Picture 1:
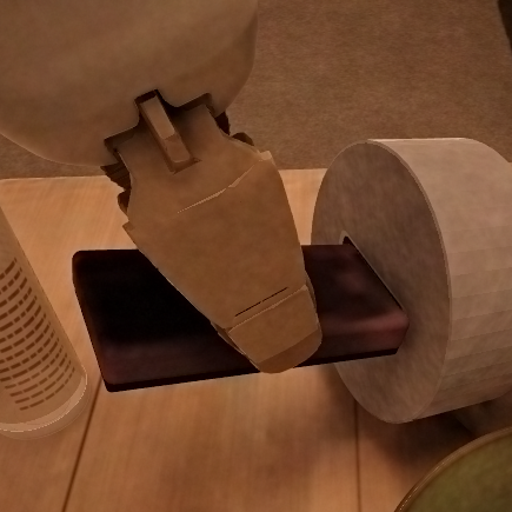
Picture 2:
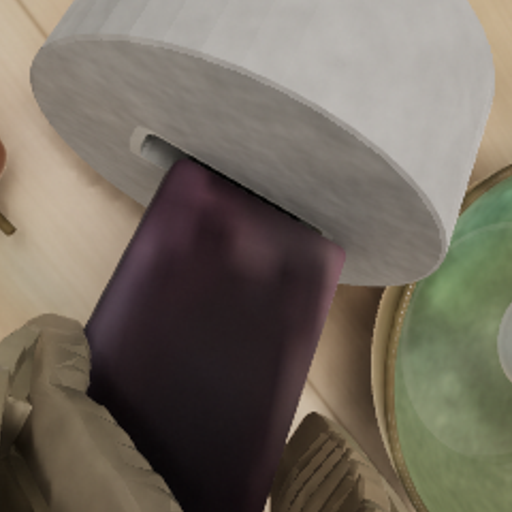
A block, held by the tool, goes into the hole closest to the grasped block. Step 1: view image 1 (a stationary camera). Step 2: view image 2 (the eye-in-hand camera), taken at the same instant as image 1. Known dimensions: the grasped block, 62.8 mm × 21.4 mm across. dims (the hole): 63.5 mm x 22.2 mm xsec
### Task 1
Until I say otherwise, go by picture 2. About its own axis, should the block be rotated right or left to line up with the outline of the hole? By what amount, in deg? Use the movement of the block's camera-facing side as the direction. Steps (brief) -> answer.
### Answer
Across its leading end, its midline runs from (174, 163) to (333, 254)
Matched to the hole, that would run from (174, 163) to (334, 253)
So it's rolled about 0°
So: 0 degrees
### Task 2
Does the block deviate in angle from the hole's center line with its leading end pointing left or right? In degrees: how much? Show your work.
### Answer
Leading end at (257, 210)
50 mm back along its center line: (195, 357)
If it were straight, that would be at (191, 357)
The difference has a component of 3.7 px right
At about 3.47 px/mm, that's 3.7 / 3.47 = 1.1 mm
Its tail end leans asin(1.1 / 50) = 1° that way, so its leading end points left
So: 1 degree left
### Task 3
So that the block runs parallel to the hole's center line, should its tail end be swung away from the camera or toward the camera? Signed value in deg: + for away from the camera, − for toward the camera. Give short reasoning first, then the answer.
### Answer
If it were straight, the block would be seen about 70° from end-on
It's seen about 65° from end-on
Its tail end leans 70 - 65 = 5° toward the camera, so its leading end points away from the camera
So: 5
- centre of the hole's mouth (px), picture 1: (368, 287)
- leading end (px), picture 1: (375, 297)
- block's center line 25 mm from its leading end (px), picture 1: (330, 300)
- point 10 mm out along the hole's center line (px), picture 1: (350, 290)
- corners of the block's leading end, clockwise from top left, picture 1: (353, 243), (413, 322), (399, 354), (343, 275)
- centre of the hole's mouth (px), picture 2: (230, 192)
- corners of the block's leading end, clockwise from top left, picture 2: (183, 152), (350, 248), (319, 259), (166, 174)
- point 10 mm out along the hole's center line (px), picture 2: (217, 219)
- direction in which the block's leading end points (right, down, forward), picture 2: [0.35, -0.84, 0.42]
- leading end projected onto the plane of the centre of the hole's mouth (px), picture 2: (259, 206)
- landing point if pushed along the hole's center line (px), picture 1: (378, 296)
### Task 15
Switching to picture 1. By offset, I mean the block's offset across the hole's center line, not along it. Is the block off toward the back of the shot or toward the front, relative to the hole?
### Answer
Toward the front
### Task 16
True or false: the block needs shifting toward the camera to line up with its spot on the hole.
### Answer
False
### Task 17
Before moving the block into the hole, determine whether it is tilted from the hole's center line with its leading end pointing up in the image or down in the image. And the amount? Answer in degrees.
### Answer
4 degrees down
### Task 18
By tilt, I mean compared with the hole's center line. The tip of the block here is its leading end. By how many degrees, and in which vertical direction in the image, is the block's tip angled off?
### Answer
4° down
